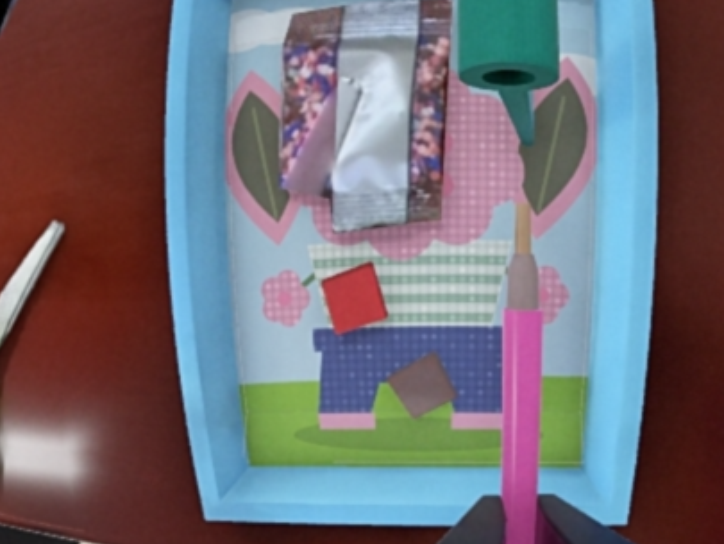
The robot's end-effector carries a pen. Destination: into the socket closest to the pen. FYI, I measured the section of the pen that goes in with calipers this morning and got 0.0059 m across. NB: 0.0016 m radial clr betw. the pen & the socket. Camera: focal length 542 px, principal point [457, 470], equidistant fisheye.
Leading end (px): [522, 203]
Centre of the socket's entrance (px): [508, 77]
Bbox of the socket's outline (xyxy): [481, 69, 536, 85]
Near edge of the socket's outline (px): [508, 69]
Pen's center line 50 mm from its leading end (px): [519, 471]
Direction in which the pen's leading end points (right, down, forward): [-0.01, -0.93, -0.37]
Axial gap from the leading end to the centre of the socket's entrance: 22.9 mm
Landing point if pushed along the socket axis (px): [522, 82]
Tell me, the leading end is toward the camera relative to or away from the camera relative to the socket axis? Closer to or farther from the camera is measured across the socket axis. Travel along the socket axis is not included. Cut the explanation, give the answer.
Away
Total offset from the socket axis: 3.4 mm
